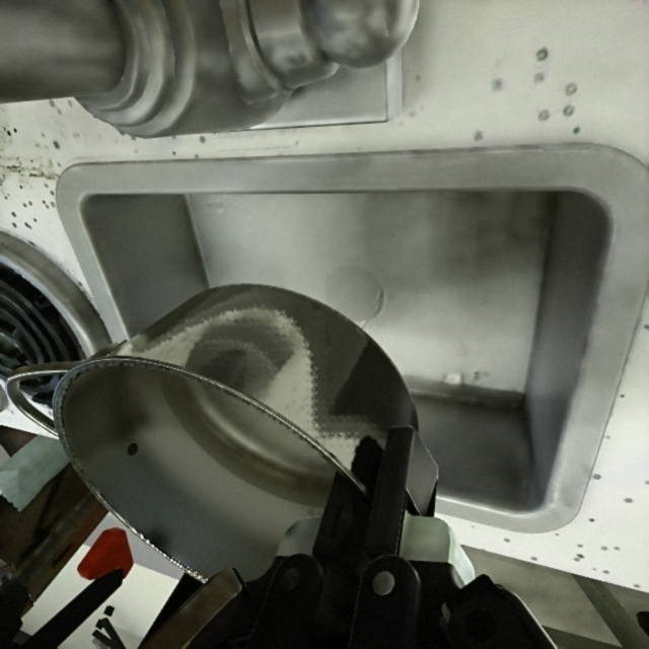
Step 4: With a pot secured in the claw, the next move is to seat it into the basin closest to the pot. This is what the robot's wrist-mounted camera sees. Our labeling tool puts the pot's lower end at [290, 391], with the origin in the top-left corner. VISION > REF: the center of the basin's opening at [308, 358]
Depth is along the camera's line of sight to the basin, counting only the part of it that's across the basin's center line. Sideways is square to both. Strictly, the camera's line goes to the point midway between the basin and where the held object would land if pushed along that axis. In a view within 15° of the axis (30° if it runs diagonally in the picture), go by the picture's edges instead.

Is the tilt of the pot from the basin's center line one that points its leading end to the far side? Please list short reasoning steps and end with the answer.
If it were straight, the pot would be seen about 48° from end-on
It's seen about 51° from end-on
Its back end leans 51 - 48 = 3° to the far side, so its leading end points to the near side
=> no
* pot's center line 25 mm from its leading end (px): [263, 433]
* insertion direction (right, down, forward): [0.35, -0.52, 0.78]
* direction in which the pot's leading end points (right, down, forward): [0.37, -0.55, 0.75]
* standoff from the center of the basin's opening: 24.0 mm
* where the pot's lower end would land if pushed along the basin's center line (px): [310, 359]
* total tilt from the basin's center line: 3°
